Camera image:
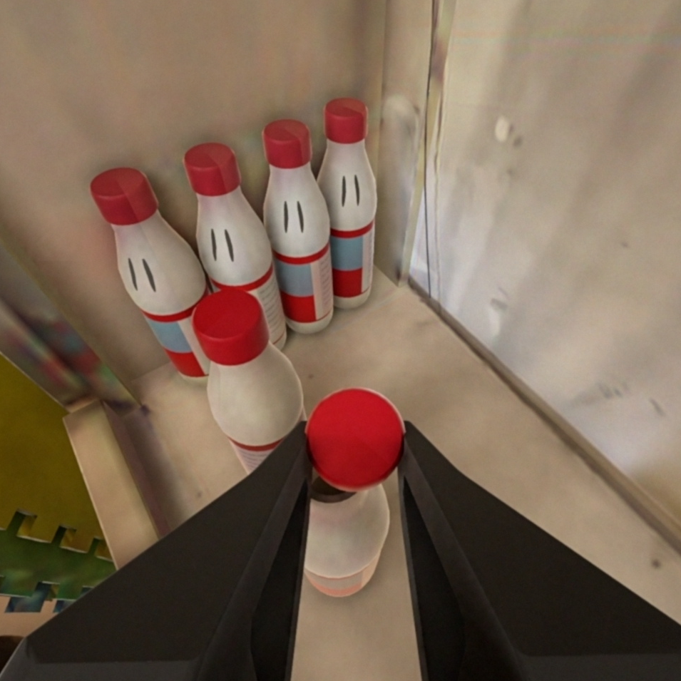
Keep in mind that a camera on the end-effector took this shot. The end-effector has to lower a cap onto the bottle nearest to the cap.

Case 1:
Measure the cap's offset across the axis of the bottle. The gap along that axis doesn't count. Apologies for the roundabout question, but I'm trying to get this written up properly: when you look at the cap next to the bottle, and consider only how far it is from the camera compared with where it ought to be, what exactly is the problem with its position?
It's too far from the camera

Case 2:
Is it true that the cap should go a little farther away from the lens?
No

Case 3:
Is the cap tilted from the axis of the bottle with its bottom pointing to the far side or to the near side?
far side

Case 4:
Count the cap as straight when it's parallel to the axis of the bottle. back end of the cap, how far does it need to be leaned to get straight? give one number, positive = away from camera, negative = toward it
+15°

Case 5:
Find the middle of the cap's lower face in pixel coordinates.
x=354, y=442

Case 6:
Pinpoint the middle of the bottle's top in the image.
x=331, y=463

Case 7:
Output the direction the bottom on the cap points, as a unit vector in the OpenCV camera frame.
[-0.02, 0.35, 0.94]

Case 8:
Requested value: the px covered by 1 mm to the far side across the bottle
3.5

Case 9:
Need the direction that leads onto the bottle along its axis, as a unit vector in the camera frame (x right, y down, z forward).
[-0.03, 0.59, 0.81]

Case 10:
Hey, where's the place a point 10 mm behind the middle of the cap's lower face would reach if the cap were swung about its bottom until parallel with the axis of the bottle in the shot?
x=355, y=427

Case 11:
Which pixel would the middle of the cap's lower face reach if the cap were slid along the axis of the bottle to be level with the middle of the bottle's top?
x=354, y=450

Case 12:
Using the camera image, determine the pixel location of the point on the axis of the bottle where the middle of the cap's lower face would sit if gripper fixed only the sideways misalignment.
x=330, y=456
